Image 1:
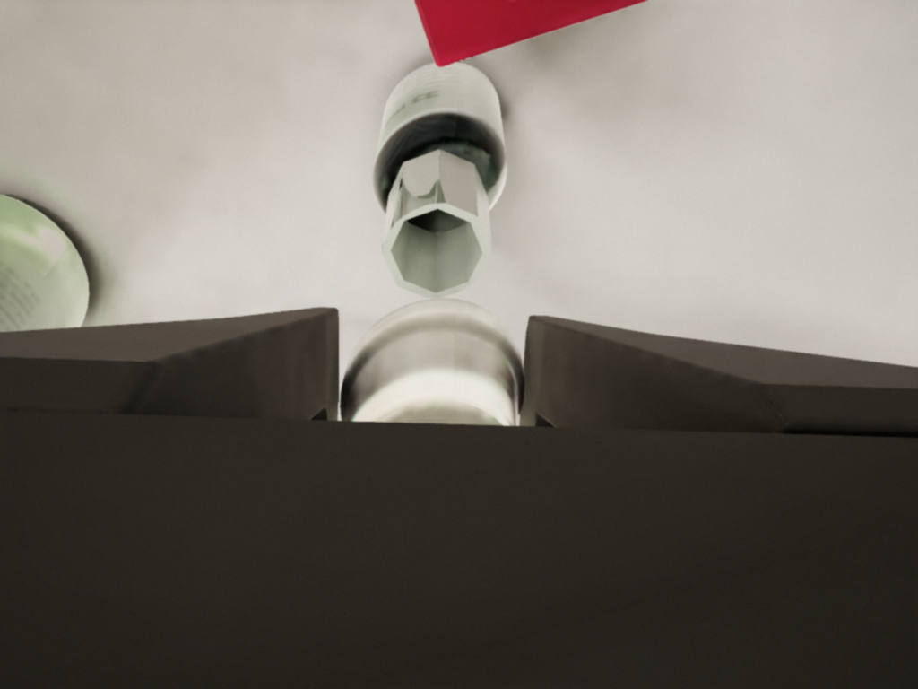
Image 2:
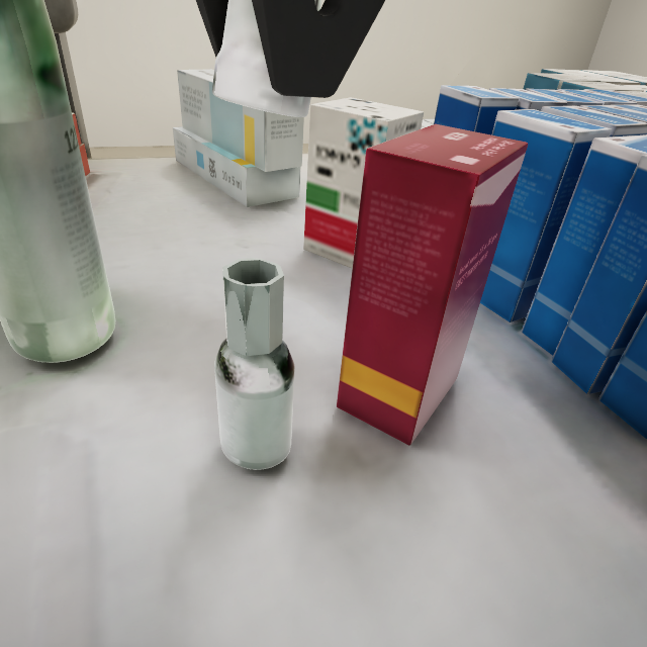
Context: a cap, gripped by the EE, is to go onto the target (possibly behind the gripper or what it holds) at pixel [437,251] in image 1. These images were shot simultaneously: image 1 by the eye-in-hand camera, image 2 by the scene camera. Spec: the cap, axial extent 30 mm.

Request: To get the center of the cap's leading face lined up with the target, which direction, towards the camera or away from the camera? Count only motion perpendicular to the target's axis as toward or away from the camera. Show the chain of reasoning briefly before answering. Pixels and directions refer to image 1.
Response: Image 1: leading end at [433, 376], target at [437, 251]
Image 2: leading end at [260, 106], target at [253, 271]
Let g be the gap along the axis, d the offset away from image 1's camera, and s the offset to the right in image 1
s ≈ -0.1 mm
In image 1 it looks 15.3 mm out along the axis: 0.42 g + 0.91 d = 15.3
In image 2 it looks 37.9 mm out along the axis: 0.88 g - 0.23 d - 0.42 s = 37.9
Solving: g = 42.3 mm, d = -2.7 mm
=> away

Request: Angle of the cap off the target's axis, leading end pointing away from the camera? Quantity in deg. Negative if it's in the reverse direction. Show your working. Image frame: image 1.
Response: Leading end at [433, 376]
10 mm back along its center line: [431, 407]
If it were straight, that would be at [431, 421]
The difference has a component of 13.7 px towards the camera
At about 7.31 px/mm, that's 13.7 / 7.31 = 1.9 mm
Its tail end leans asin(1.9 / 10) = 11° that way, so its leading end points away from the camera
=> 11
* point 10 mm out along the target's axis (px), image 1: [436, 279]
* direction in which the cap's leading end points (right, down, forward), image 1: [-0.01, -0.32, 0.95]
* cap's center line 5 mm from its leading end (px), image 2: [263, 82]
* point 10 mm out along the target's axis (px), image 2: [252, 238]
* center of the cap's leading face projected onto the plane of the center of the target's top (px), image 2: [261, 269]
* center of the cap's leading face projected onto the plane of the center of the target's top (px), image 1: [437, 236]

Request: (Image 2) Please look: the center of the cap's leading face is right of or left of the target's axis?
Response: right

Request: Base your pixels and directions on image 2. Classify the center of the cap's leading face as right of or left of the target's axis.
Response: right
